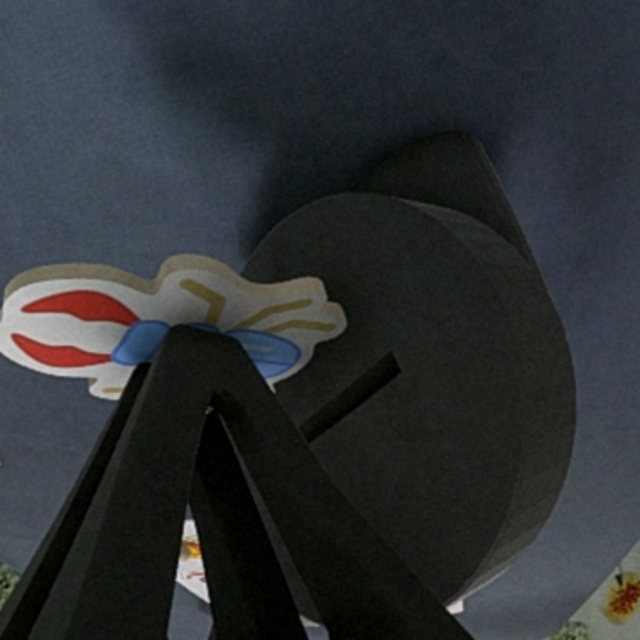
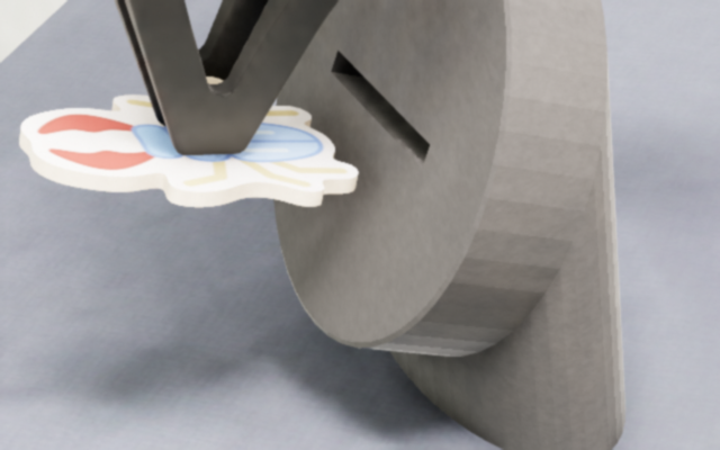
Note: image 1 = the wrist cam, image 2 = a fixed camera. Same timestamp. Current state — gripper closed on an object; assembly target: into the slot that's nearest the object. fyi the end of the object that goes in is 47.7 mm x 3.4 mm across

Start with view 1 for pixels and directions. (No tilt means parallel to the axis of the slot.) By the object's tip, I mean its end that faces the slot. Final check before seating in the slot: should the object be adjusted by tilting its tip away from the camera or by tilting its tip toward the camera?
It should be adjusted by tilting its tip 3° away from the camera.

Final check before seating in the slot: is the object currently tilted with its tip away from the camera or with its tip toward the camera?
It is tilted with its tip 3° toward the camera.

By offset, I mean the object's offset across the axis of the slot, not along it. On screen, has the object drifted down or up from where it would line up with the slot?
Up

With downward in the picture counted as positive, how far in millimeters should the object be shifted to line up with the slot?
+13.8 mm

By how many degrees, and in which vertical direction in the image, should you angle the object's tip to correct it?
8° up

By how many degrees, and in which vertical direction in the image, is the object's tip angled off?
8° down

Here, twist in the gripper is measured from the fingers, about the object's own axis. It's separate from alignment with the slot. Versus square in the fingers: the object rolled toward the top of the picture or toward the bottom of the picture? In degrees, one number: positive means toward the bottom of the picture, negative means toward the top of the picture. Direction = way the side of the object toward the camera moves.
0

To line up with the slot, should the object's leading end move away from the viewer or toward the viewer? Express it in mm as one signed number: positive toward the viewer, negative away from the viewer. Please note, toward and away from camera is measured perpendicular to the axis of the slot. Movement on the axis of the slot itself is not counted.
+0.8

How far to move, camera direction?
0.8 mm toward the camera.
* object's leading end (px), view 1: x=303, y=359
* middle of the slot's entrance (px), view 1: x=323, y=419
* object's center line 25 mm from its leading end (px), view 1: x=204, y=346
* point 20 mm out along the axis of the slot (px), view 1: x=251, y=428
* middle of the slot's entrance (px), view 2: x=378, y=106
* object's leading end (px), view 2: x=331, y=148
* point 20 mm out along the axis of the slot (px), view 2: x=293, y=93
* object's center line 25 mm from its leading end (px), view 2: x=221, y=148
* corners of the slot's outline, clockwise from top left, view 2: x=337, y=50, x=430, y=144, x=421, y=168, x=330, y=72
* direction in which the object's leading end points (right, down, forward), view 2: [0.91, -0.02, 0.41]
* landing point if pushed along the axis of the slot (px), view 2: x=350, y=151
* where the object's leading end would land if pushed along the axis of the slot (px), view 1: x=318, y=359
